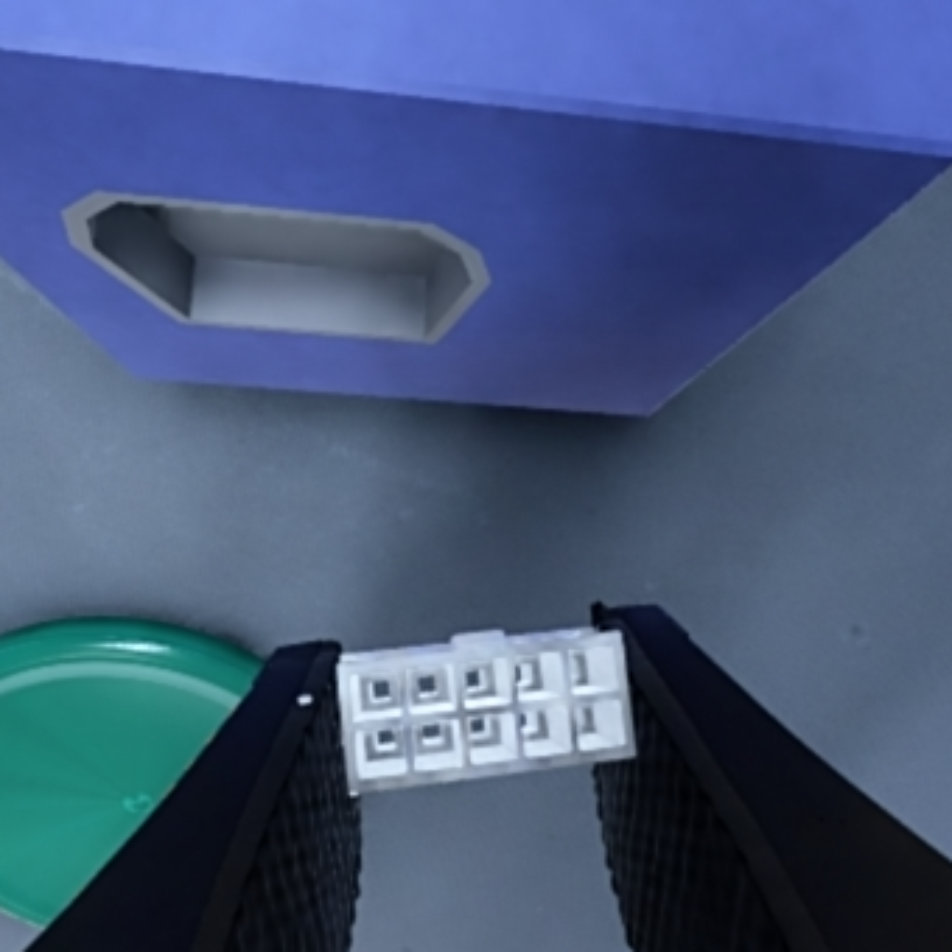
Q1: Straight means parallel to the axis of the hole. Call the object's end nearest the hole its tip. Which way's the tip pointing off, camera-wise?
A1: Away from the camera.
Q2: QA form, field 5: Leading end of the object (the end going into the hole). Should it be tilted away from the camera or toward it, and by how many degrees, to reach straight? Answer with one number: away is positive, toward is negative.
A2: -4°
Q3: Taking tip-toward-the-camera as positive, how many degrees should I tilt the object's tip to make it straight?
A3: 4 degrees
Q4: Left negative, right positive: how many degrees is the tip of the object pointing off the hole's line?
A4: -8°
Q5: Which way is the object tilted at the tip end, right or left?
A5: Left
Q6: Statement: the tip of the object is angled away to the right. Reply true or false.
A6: false
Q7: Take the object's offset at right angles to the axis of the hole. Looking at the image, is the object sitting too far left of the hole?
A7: No
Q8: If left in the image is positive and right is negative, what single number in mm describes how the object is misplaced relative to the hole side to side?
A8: -18 mm
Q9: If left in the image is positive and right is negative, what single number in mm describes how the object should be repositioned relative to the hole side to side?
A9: +18 mm
